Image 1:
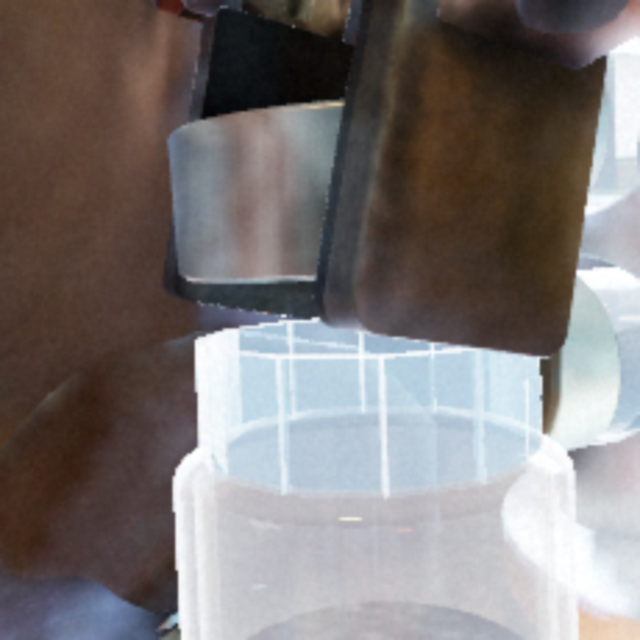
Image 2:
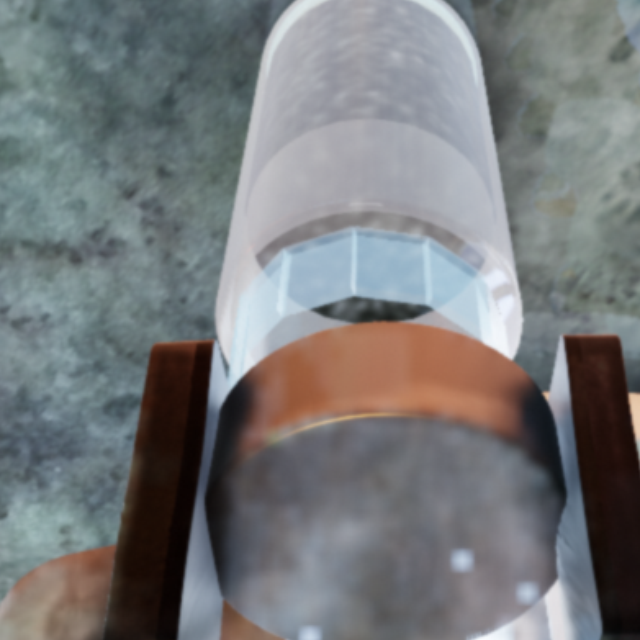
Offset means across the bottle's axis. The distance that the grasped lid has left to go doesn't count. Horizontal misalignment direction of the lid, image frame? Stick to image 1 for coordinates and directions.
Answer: right
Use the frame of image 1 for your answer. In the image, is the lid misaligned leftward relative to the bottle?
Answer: No
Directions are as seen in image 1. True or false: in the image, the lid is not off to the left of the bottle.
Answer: True
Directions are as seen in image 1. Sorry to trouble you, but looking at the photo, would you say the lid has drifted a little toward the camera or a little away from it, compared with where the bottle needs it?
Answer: away
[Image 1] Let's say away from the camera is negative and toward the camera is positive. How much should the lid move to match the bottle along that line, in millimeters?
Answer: +2.9 mm
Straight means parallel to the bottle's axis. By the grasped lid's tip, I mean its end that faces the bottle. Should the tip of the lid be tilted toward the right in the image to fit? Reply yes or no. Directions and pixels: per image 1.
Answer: no
